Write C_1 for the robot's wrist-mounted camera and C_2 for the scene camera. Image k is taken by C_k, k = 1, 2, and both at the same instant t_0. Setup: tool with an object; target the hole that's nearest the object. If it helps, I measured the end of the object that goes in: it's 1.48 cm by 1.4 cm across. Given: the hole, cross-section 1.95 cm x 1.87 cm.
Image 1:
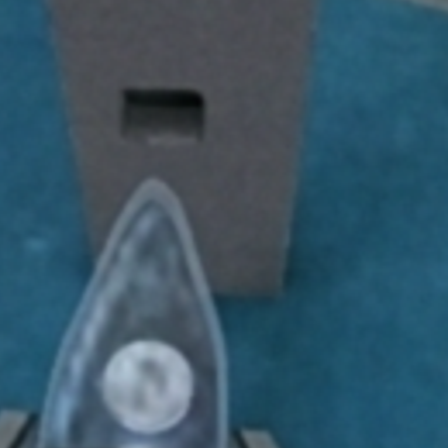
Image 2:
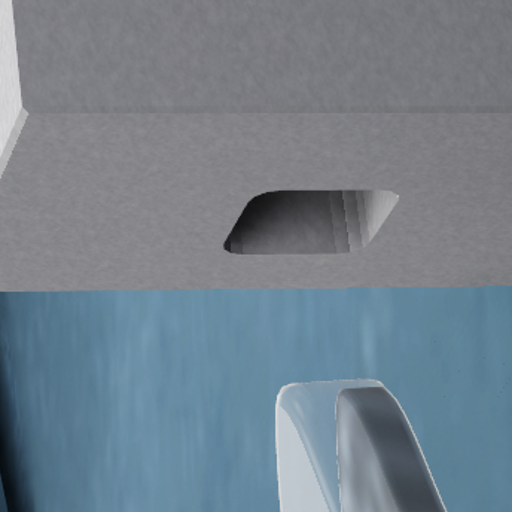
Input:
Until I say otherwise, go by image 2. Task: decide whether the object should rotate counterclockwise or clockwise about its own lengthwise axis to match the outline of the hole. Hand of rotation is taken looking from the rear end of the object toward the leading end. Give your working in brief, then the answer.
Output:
Across its leading end, its midline runs from x=276, y=382 to x=377, y=376
Matched to the hole, that would run from x=275, y=384 to x=379, y=374
So it's rolled about 6° clockwise
Answer: Counterclockwise
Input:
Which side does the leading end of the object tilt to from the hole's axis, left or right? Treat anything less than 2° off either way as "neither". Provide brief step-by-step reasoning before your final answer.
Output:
Leading end at x=327, y=379
10 mm back along its center line: x=344, y=457
If it were straight, that would be at x=337, y=458
The difference has a component of 7.2 px right
At about 8.47 px/mm, that's 7.2 / 8.47 = 0.9 mm
Its rear end leans asin(0.9 / 10) = 5° that way, so its leading end points left
Answer: Left
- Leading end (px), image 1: x=153, y=190
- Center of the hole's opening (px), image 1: x=160, y=117
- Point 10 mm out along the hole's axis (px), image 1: x=157, y=152
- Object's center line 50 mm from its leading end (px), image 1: x=134, y=421
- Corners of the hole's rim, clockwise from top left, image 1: x=114, y=87, x=204, y=90, x=204, y=144, x=120, y=142
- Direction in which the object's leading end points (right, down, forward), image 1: [0.09, -0.88, 0.47]
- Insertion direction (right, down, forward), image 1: [0.10, -0.84, 0.54]
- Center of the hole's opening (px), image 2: x=309, y=222
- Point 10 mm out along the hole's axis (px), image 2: x=319, y=298
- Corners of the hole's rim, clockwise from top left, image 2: x=254, y=190, x=405, y=189, x=362, y=253, x=217, y=254
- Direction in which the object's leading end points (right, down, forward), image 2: [-0.17, -0.91, 0.38]
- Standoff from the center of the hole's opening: 20.4 mm
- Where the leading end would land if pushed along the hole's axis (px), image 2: x=307, y=222
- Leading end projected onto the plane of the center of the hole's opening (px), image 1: x=160, y=116
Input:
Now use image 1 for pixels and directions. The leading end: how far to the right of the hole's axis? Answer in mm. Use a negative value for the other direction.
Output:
0.0
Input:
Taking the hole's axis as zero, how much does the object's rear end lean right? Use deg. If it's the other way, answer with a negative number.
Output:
1
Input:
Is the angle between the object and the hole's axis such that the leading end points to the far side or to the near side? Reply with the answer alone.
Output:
Near side
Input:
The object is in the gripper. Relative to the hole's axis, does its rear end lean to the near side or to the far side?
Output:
Far side
